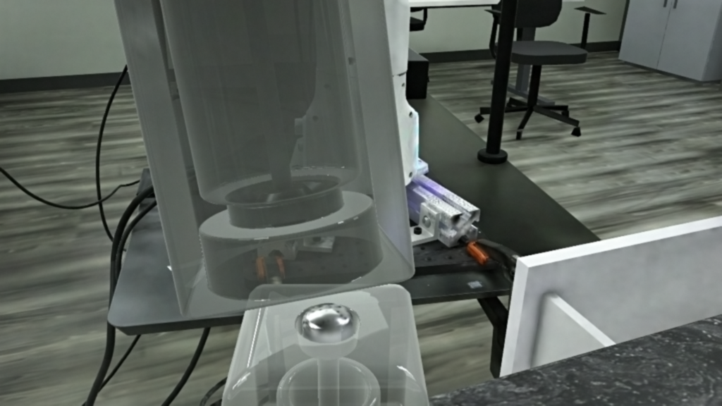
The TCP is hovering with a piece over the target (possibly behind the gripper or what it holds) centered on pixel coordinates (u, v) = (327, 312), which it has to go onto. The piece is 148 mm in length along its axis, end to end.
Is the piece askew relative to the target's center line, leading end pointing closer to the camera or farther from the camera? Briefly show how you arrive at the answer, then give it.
If it were straight, the piece would be seen about 59° from end-on
It's seen about 72° from end-on
Its top leans 72 - 59 = 13° farther from the camera, so its leading end points closer to the camera
Final answer: closer

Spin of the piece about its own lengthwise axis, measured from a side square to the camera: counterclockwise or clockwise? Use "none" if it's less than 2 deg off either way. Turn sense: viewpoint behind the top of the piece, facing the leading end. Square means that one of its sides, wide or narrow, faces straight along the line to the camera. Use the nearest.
none

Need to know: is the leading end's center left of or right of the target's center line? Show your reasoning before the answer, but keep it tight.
Leading end at [295, 264], target at [327, 312]
Gap along the axis ≈ 15.8 mm
Pushed straight on, it lands at [298, 320]
Its miss has a component of 29.9 px left
Scale that way ≈ 4.06 px/mm
Offset = 29.9 / 4.06 = 7.4 mm
Final answer: left

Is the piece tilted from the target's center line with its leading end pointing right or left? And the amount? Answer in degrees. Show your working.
Leading end at [295, 264]
50 mm back along its center line: [259, 44]
If it were straight, that would be at [287, 45]
The difference has a component of 30.7 px left
At about 4.92 px/mm, that's 30.7 / 4.92 = 6.2 mm
Its top leans asin(6.2 / 50) = 7° that way, so its leading end points right
Final answer: 7 deg right

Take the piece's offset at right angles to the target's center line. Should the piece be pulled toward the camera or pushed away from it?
pushed

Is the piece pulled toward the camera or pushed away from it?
pulled
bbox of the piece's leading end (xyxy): [179, 222, 419, 324]
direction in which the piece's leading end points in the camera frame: [0.13, 0.96, 0.23]
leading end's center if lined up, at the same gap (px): [327, 258]
